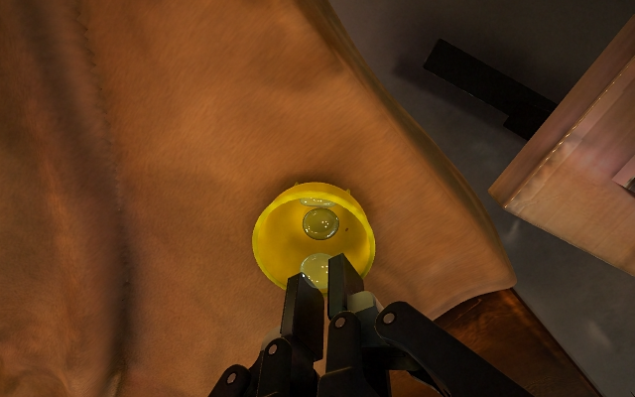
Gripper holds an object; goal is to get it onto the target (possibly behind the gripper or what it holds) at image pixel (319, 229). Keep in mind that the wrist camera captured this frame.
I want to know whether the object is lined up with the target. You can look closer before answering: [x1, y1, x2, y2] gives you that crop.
[280, 200, 380, 300]
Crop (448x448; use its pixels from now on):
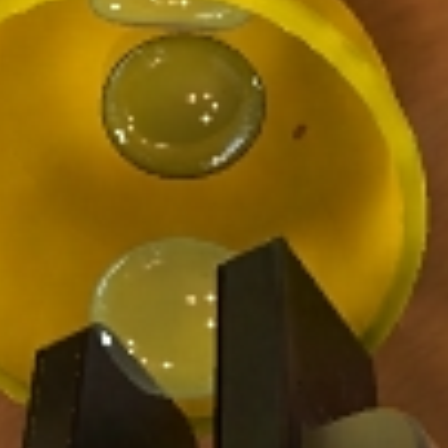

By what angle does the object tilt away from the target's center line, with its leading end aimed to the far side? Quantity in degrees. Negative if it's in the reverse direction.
-2.4

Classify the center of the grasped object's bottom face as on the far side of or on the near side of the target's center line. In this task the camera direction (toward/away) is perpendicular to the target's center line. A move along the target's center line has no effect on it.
Far side

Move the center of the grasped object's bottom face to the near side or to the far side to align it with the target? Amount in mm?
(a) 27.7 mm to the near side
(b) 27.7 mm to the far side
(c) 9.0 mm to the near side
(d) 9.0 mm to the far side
c

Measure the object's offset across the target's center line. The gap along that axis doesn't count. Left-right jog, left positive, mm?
3.7 mm
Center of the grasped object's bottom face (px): [184, 303]
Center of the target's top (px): [178, 130]
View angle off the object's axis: 38.8 degrees
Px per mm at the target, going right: 8.3
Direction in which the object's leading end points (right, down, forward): [0.08, -0.46, 0.88]
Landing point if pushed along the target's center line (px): [198, 198]
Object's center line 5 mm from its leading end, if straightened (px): [180, 331]
